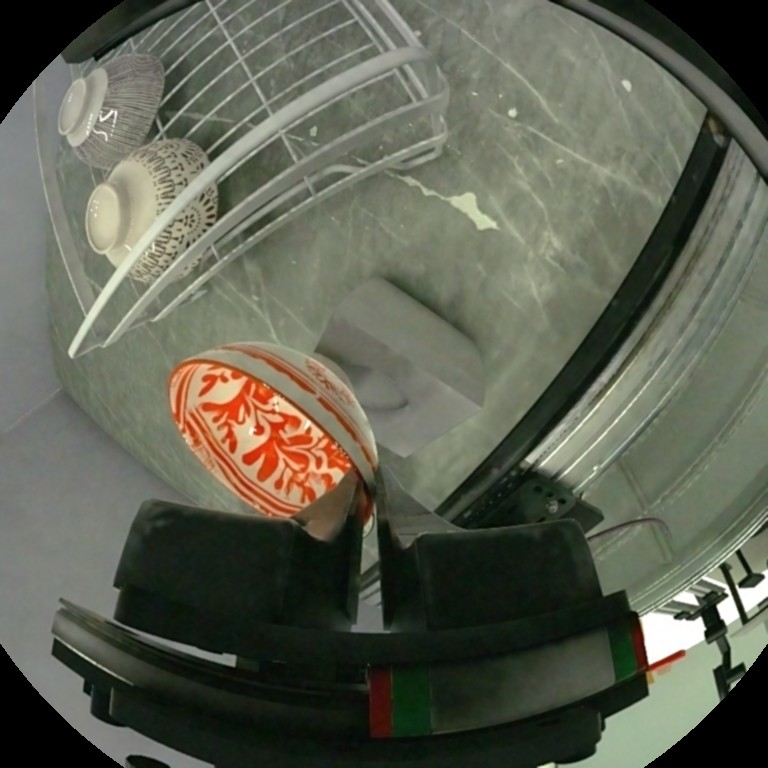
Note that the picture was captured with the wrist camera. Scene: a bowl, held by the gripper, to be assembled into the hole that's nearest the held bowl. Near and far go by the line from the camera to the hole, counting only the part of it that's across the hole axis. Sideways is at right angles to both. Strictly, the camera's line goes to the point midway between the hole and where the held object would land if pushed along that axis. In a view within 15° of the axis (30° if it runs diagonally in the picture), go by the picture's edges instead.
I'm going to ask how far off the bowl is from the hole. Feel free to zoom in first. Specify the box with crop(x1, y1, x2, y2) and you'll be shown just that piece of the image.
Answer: crop(180, 220, 450, 490)
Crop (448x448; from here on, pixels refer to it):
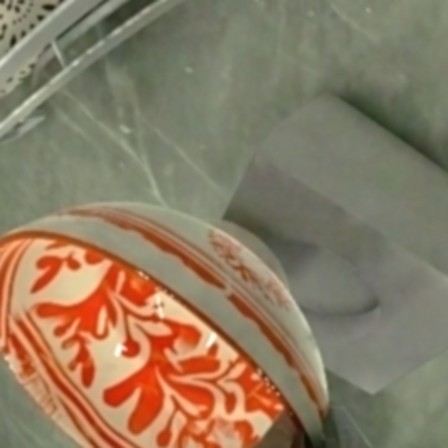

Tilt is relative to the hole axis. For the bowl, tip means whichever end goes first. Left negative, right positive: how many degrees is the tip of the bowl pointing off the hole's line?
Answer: 5°

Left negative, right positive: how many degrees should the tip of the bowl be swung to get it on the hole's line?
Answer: -5°

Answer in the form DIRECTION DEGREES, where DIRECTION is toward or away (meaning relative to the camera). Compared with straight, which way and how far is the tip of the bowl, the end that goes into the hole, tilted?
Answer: away 9

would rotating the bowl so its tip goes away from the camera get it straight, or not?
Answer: no

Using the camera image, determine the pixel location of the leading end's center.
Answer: [228, 275]

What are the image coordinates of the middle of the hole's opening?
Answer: [307, 294]

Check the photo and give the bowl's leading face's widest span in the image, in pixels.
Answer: 134

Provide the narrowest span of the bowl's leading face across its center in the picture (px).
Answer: 89

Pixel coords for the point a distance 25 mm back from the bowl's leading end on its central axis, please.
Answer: [193, 320]

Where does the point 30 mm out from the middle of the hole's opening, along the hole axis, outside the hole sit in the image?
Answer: [275, 362]

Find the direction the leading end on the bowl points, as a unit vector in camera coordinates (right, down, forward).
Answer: [0.32, -0.57, 0.75]

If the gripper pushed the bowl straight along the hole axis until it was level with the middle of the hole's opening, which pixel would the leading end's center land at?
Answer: [237, 262]

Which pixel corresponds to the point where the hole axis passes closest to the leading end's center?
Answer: [300, 308]

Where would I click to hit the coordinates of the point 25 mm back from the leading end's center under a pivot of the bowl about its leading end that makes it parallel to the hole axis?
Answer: [196, 329]
